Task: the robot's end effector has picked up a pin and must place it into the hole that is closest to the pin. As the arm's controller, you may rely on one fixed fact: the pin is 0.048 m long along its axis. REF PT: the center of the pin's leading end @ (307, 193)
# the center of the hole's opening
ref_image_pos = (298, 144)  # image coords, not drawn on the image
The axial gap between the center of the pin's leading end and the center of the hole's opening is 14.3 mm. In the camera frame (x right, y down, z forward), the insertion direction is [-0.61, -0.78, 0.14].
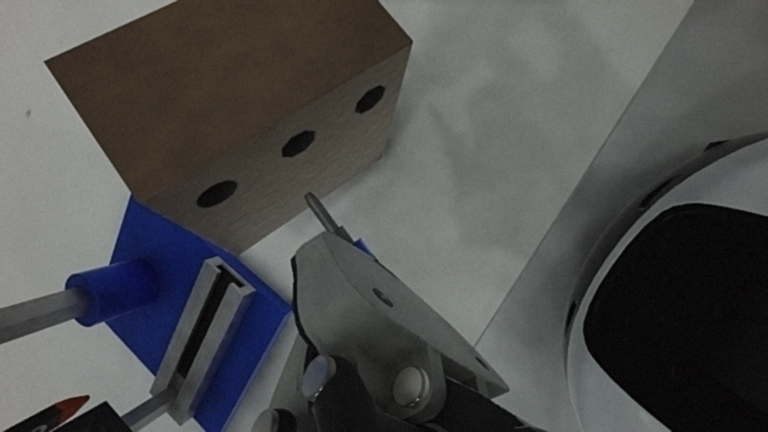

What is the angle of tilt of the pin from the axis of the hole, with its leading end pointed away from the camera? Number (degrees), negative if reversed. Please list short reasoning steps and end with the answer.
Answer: Leading end at (307, 193)
10 mm back along its center line: (325, 218)
If it were straight, that would be at (325, 217)
The difference has a component of 1.2 px away from the camera
At about 0.71 px/mm, that's 1.2 / 0.71 = 1.7 mm
Its back end leans asin(1.7 / 10) = 10° that way, so its leading end points toward the camera
Answer: -10
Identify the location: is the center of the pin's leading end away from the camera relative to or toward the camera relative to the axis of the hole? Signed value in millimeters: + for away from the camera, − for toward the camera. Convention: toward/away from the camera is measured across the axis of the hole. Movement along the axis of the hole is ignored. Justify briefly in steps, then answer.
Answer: Leading end at (307, 193), hole at (298, 144)
Gap along the axis ≈ 14.3 mm
Pushed straight in, it lands at (282, 160)
Its miss has a component of 3.8 px away from the camera
Scale that way ≈ 1.3 px/mm
Offset = 3.8 / 1.3 = 2.9 mm
Answer: 2.9
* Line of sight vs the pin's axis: 82 deg
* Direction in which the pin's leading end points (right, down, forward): [-0.59, -0.81, -0.03]
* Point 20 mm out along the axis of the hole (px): (334, 191)
